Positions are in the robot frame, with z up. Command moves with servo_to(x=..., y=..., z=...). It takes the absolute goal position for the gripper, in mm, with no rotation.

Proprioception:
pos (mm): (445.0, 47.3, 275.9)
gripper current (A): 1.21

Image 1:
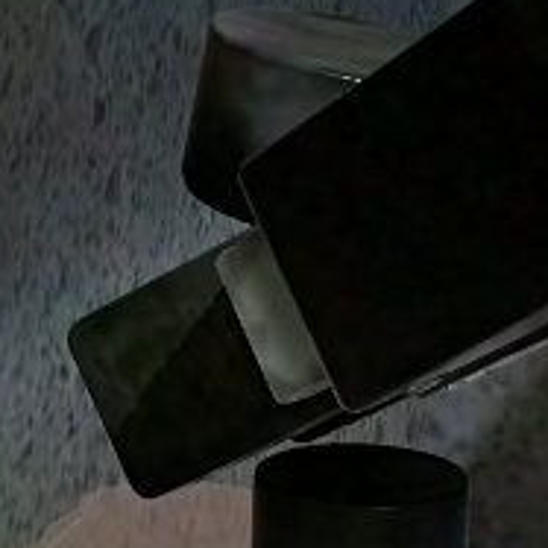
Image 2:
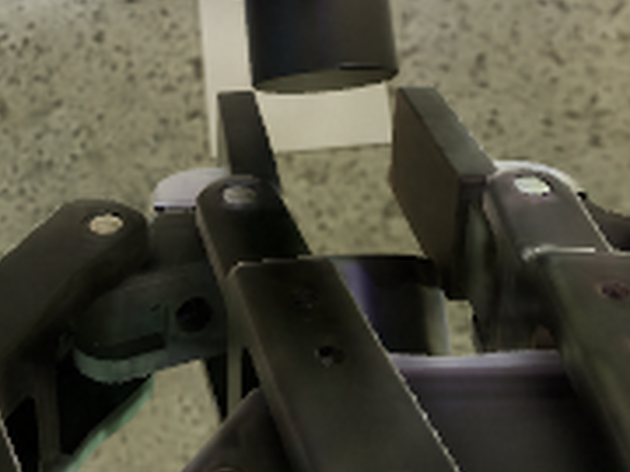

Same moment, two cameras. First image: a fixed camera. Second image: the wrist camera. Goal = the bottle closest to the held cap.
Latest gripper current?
1.21 A

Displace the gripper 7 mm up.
servo_to(x=445.0, y=47.3, z=282.9)
